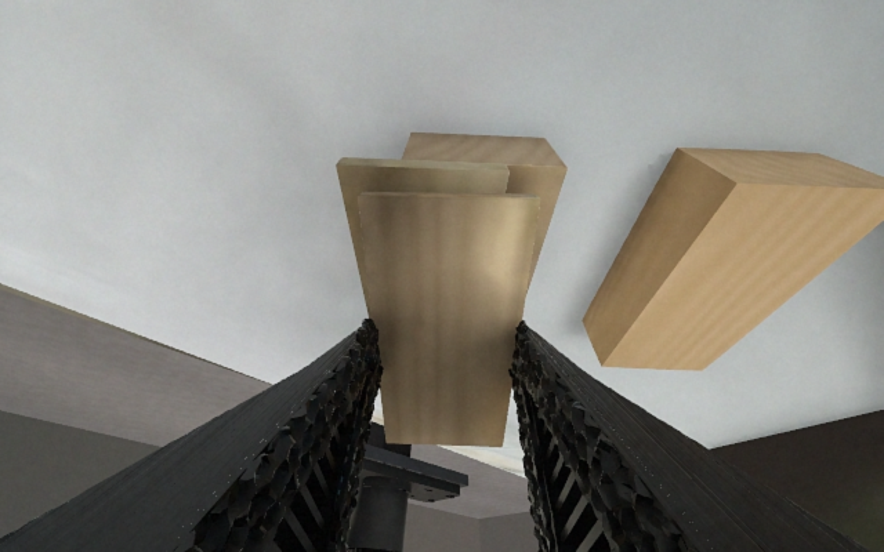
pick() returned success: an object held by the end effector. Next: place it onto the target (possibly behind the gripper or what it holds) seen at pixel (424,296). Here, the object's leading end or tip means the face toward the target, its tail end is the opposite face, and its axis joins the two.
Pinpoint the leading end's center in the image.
(446, 337)
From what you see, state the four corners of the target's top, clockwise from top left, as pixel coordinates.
(333, 164), (511, 171), (473, 368), (377, 364)
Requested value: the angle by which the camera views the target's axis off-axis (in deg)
46.3 degrees
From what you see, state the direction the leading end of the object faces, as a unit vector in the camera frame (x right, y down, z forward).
[0.03, -0.43, 0.90]
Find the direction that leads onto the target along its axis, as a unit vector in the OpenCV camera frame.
[0.03, -0.67, 0.74]
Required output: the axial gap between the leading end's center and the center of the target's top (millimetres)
15.9 mm
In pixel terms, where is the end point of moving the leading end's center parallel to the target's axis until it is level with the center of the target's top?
(446, 304)
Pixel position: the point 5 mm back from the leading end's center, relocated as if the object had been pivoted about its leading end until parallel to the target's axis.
(445, 350)
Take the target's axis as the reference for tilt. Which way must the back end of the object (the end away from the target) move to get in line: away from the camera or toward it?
Away from the camera
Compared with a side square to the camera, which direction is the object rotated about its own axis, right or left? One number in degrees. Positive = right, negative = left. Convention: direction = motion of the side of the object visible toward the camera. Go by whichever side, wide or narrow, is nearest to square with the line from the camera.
-0.6
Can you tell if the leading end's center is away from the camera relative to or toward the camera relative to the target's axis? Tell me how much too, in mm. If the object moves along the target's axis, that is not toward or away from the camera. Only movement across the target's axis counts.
away, 3.4 mm
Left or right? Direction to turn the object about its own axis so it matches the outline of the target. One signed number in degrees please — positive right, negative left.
1.6
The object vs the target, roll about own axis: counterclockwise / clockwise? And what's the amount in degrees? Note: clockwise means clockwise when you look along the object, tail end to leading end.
counterclockwise, 1.6 degrees
